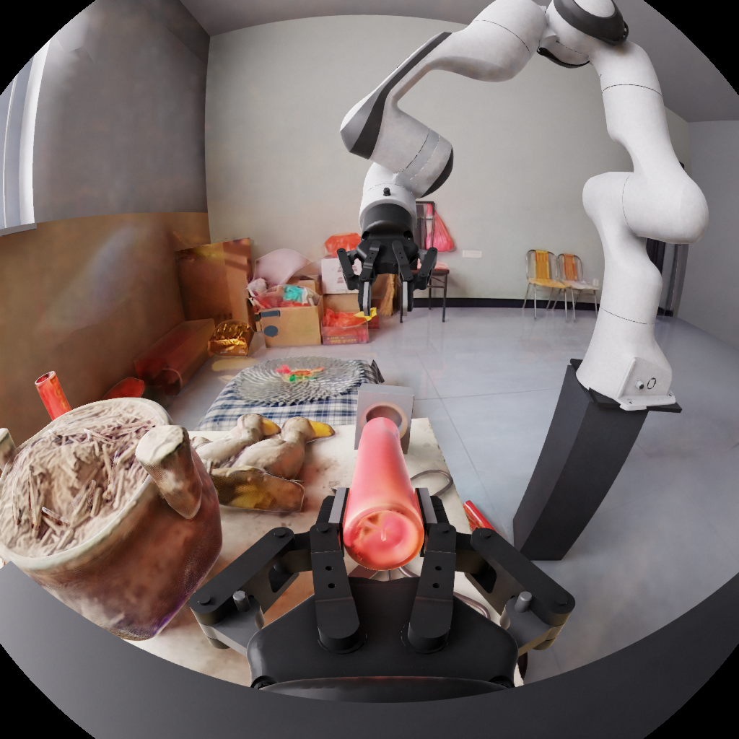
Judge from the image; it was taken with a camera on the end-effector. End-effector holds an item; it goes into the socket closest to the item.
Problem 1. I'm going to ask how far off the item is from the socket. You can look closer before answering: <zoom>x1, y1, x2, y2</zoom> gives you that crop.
<zoom>300, 390, 440, 530</zoom>
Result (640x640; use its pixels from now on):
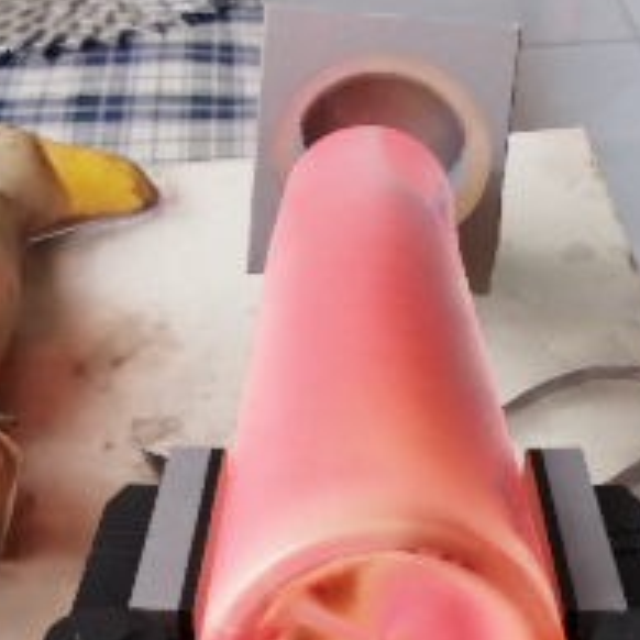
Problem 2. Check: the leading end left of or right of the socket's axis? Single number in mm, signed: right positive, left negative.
-1.6
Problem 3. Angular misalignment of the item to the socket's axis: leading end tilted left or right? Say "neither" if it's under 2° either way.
left
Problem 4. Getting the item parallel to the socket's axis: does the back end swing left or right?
left
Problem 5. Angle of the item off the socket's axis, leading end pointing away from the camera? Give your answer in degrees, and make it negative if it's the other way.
6.3
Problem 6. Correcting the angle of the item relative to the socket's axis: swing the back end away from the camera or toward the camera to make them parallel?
away
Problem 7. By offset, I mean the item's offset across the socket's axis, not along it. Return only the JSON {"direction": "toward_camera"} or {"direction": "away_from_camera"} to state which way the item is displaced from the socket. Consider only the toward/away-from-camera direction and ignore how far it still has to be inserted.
{"direction": "away_from_camera"}
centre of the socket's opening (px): (380, 154)
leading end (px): (368, 205)
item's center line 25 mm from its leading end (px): (370, 235)
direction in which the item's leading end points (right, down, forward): [0.02, -0.05, 1.00]
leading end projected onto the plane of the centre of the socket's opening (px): (369, 198)
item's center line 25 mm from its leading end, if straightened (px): (363, 247)
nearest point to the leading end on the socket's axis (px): (380, 161)
